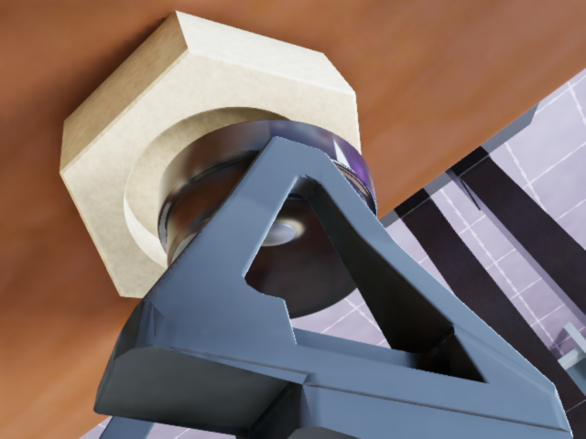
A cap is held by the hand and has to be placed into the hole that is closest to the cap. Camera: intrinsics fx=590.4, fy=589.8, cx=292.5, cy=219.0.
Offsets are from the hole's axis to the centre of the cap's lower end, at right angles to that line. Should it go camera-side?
No.
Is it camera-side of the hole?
Yes.
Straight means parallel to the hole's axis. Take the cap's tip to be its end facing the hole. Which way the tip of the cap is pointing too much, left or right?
It points too much to the right.
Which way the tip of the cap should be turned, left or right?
It should be turned to the left.
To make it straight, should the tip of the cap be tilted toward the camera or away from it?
The tip should be tilted 10° away from the camera.
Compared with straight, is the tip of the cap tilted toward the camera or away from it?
The tip is tilted 10° toward the camera.
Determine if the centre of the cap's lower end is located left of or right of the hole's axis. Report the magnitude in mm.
right, 9.9 mm
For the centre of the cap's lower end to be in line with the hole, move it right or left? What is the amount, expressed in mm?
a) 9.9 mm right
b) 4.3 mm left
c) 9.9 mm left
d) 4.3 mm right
c
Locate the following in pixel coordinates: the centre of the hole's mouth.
(231,201)
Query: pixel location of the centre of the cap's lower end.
(266,203)
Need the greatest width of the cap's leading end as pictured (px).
216 px
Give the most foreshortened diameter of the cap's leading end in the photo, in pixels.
147 px
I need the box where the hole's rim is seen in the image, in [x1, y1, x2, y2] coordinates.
[124, 106, 328, 279]
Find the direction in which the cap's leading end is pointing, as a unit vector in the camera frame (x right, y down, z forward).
[-0.10, -0.75, 0.65]
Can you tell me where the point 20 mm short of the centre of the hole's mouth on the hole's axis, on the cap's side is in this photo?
(243,240)
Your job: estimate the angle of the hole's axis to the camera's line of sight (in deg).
36 degrees
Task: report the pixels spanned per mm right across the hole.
3.2
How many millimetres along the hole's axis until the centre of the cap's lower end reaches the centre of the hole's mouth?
12.6 mm
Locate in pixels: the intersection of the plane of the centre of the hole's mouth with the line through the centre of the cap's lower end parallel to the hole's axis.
(257,180)
